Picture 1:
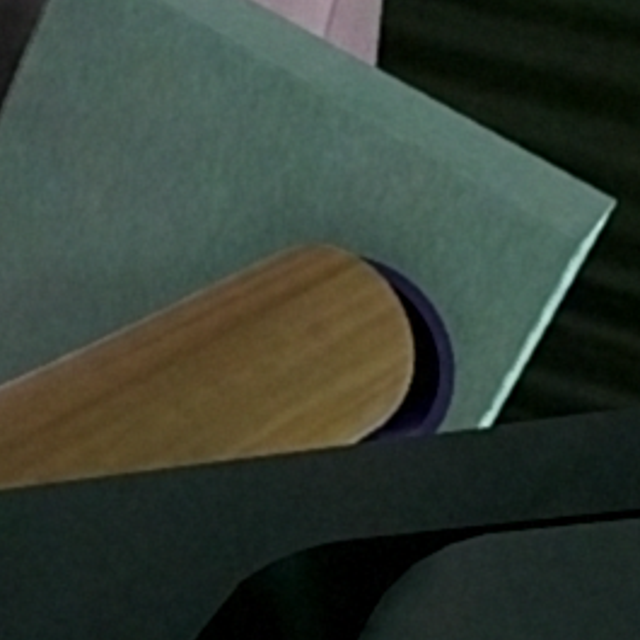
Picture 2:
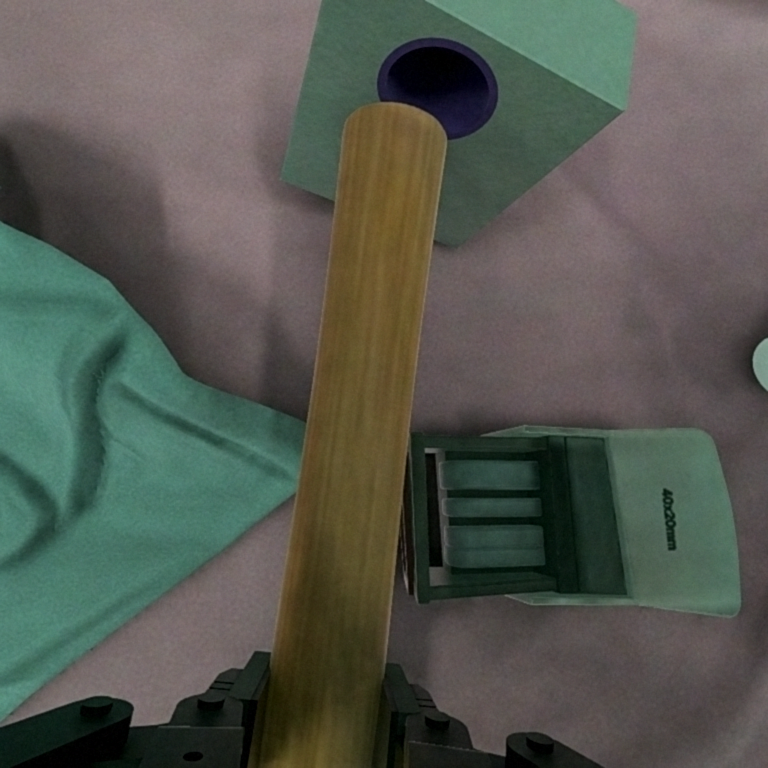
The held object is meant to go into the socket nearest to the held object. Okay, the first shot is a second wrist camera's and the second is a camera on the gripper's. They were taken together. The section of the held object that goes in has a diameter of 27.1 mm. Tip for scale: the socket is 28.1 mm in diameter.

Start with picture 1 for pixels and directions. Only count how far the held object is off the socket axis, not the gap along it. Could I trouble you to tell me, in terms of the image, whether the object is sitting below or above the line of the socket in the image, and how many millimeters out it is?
Above, 8.1 mm
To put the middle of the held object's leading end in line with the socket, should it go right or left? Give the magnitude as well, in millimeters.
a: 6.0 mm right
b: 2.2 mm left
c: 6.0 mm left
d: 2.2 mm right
b
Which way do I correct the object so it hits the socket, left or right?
left
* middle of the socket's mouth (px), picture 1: (347, 362)
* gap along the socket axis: 14.2 mm
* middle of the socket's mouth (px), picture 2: (436, 95)
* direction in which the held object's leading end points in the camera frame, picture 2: [0.13, -0.99, 0.02]
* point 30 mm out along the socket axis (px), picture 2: (415, 193)
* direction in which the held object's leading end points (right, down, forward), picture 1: [0.52, -0.18, 0.84]
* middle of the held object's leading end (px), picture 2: (396, 131)
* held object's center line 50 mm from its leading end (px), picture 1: (102, 470)
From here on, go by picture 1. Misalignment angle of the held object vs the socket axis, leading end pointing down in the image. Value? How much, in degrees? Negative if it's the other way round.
-3
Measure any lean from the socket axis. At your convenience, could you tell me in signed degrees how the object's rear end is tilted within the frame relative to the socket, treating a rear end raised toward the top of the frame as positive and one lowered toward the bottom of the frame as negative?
-3°
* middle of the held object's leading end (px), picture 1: (330, 336)
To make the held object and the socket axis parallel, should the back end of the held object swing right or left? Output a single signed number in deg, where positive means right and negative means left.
+11
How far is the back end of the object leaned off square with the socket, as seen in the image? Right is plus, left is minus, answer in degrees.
-11°
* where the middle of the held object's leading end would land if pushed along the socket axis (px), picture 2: (406, 86)
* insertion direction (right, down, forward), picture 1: [0.35, -0.14, 0.93]
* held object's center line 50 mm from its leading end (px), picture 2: (371, 321)
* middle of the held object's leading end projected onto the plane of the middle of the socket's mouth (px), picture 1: (361, 310)
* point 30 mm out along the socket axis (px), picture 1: (275, 428)
